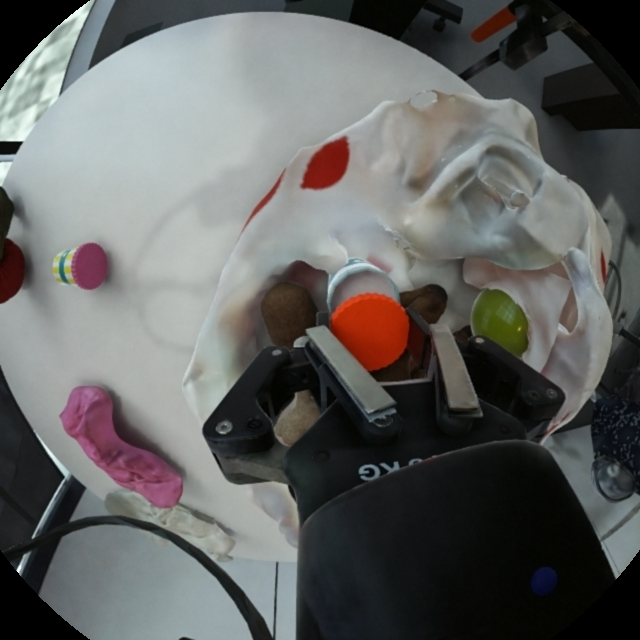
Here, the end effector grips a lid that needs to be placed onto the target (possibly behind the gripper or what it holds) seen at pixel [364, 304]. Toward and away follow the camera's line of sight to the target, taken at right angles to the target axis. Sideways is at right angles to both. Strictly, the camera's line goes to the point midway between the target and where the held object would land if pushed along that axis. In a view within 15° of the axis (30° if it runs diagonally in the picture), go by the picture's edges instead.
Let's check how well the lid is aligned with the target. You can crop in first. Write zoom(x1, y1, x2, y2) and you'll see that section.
zoom(290, 250, 470, 430)
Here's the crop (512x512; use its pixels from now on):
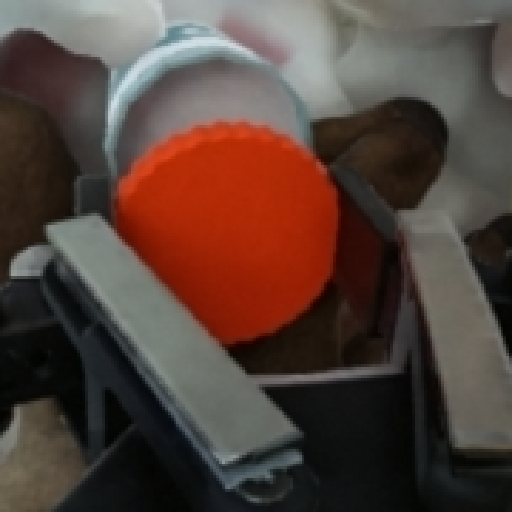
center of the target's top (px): [213, 154]
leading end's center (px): [222, 230]
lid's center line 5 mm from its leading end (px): [226, 241]
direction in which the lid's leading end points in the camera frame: [-0.02, -0.43, 0.90]
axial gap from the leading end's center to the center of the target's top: 4 mm
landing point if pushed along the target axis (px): [219, 222]
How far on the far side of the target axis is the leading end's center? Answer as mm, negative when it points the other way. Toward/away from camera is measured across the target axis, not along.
+16
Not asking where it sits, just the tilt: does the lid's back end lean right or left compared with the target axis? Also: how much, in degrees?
0.9 degrees left
